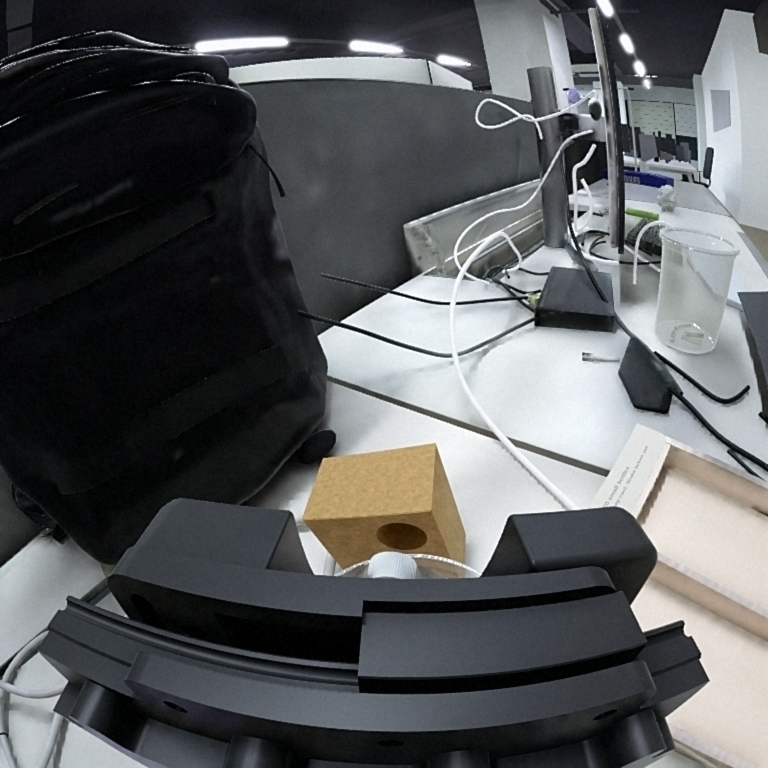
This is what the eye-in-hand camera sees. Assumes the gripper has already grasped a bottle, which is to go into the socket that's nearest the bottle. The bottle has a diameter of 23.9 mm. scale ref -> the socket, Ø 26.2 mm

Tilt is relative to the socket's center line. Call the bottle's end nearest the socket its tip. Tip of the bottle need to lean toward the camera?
Yes

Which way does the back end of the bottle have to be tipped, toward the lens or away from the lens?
Away from the lens

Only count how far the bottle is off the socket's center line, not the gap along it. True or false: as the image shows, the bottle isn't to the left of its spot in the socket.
False

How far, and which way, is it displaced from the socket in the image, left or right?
2 mm left

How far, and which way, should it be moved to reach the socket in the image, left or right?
2 mm right

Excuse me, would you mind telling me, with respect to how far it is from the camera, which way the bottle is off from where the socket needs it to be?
Too near the camera

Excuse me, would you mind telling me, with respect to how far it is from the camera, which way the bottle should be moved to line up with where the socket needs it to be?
Farther from the camera
